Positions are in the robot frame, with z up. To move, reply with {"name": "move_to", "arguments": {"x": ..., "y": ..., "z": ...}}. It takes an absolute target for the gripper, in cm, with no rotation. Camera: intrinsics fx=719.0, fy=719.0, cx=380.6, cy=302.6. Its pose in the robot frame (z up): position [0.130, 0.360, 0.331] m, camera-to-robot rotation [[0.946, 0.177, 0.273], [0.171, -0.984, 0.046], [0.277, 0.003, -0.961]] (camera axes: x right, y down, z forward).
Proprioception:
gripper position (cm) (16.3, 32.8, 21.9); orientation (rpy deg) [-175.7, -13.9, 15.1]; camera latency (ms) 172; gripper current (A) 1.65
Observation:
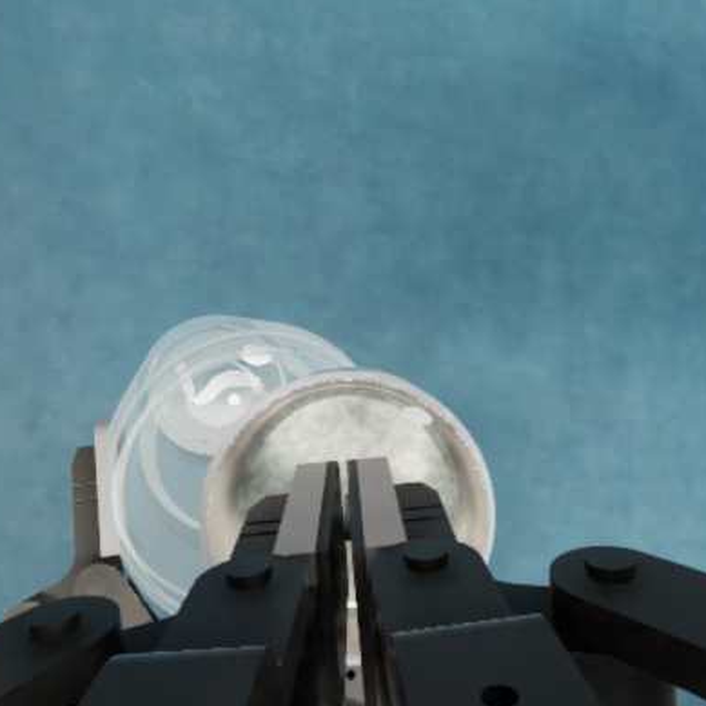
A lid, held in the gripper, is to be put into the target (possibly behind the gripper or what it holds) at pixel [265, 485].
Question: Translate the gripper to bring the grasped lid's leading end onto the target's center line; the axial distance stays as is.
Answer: {"name": "move_to", "arguments": {"x": 14.8, "y": 32.4, "z": 21.9}}
